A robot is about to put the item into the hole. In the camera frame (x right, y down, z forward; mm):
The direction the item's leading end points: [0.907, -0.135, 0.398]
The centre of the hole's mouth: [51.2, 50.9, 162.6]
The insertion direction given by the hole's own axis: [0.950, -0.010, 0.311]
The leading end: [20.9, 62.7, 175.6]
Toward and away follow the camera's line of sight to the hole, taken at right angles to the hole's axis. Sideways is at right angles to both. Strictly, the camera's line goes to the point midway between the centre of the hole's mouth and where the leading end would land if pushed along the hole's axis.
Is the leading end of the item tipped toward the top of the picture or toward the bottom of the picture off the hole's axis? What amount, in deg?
9° up
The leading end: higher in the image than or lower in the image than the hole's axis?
lower
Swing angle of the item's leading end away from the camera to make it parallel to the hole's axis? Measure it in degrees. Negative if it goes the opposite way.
-3
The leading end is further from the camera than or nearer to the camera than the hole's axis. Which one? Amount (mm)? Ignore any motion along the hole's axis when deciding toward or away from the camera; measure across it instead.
24.4 mm further
